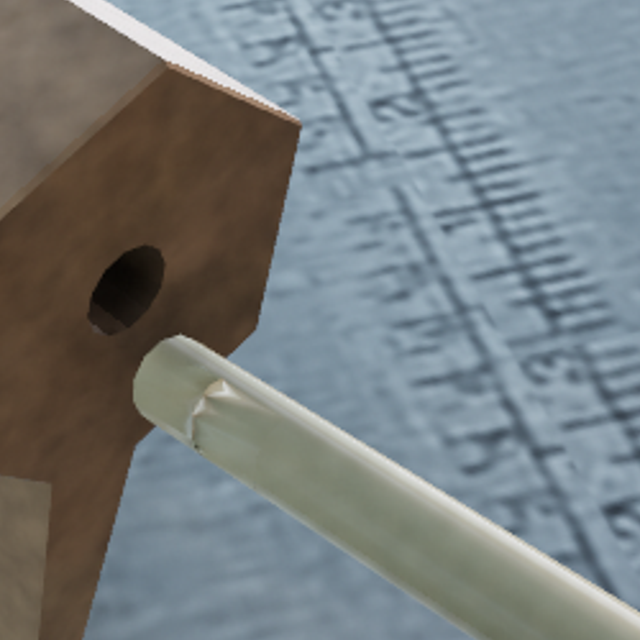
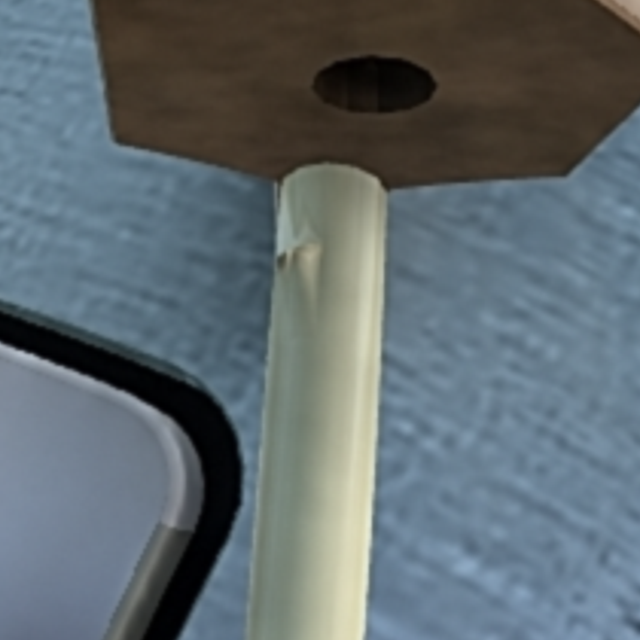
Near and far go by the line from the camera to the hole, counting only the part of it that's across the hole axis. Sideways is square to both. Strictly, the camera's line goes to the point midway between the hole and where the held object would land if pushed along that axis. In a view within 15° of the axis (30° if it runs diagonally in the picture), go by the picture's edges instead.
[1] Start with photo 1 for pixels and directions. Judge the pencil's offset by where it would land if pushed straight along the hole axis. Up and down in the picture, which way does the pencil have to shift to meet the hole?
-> Up
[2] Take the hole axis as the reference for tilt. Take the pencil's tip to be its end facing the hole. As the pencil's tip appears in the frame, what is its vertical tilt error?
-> Tip tilted down
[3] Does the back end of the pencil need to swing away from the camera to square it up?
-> Yes
